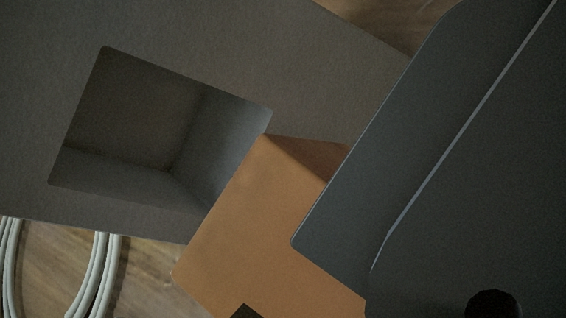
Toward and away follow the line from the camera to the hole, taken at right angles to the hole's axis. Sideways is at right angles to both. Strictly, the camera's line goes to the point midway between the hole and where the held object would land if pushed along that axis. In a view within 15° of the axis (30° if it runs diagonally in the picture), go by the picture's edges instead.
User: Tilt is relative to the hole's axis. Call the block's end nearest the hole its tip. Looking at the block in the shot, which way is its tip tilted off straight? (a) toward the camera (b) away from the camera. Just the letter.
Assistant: a
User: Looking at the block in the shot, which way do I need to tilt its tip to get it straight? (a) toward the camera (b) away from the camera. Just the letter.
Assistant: b
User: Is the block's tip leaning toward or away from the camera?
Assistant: It's leaning toward the camera.
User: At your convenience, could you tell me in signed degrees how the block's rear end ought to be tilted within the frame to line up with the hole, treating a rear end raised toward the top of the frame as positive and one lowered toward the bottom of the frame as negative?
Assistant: +2°
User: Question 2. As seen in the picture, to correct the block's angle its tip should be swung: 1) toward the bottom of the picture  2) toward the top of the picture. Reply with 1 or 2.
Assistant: 1
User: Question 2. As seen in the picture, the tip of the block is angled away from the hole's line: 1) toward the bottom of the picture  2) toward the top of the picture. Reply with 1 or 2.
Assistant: 2
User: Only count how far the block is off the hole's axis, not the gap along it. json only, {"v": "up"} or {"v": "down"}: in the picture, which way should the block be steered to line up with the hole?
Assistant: {"v": "down"}
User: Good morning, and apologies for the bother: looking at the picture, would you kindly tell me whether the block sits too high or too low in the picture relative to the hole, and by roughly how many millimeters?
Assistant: Too high, by 3.9 mm
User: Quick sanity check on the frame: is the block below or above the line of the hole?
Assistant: Above
